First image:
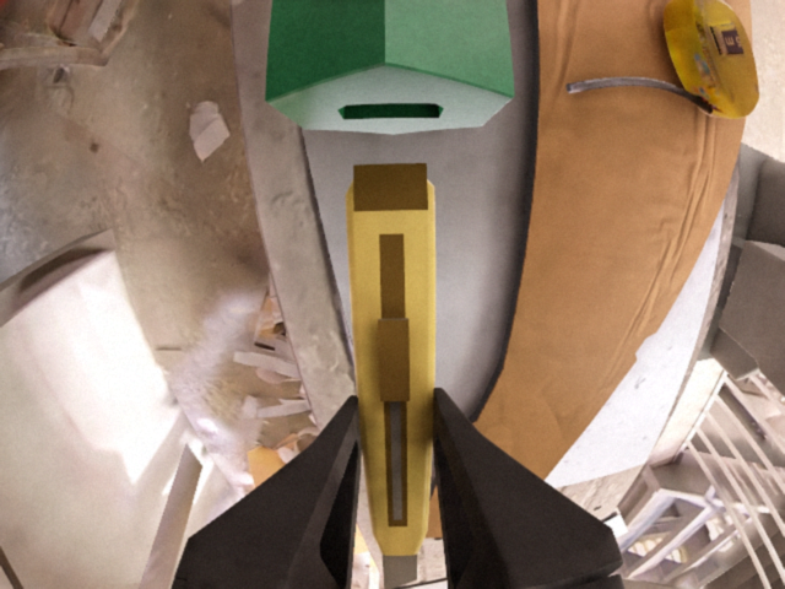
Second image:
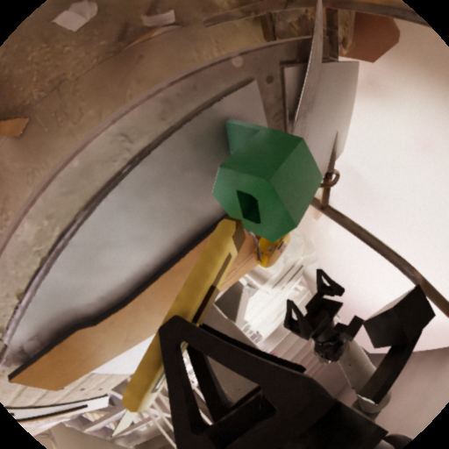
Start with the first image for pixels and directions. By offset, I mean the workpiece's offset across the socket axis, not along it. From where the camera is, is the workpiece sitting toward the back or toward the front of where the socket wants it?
front

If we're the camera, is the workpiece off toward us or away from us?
toward us

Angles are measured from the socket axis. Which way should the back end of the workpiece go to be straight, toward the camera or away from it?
Away from the camera, by 11°.
